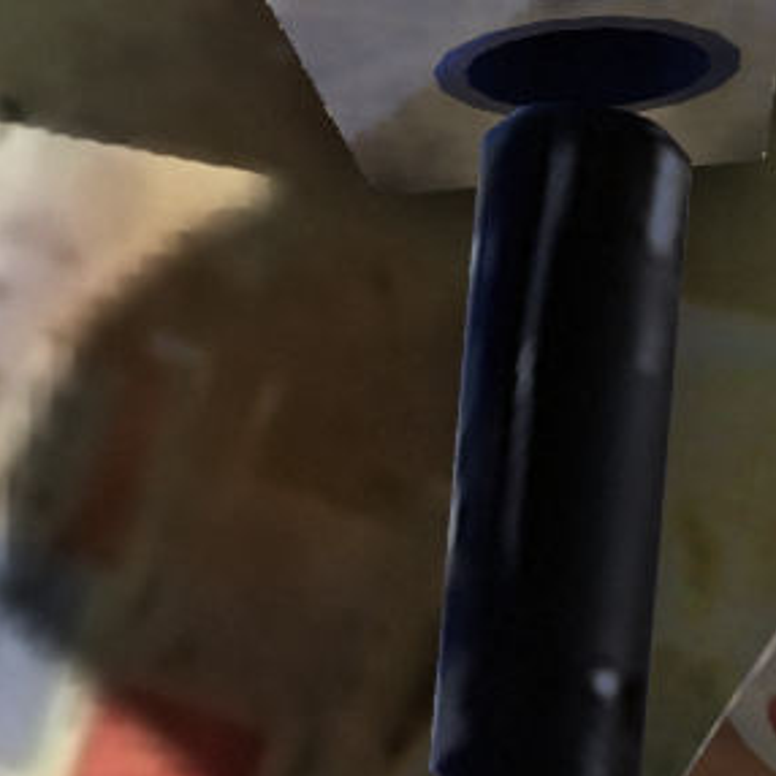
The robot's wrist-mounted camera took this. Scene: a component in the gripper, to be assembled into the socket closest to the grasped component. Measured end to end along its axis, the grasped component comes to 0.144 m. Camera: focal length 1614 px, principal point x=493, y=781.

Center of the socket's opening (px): x=587, y=70
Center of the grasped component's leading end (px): x=588, y=126
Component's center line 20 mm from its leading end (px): x=563, y=384
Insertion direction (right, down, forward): [-0.05, -1.00, -0.01]
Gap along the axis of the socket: 7 mm
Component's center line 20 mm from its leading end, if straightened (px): x=602, y=385
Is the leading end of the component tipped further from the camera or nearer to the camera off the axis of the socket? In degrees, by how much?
Further, 1.3°
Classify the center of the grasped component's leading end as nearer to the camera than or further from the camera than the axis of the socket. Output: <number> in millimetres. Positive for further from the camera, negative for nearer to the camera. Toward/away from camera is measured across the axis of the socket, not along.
-6
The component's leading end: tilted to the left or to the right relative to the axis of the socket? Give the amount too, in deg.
Right, 8.5°
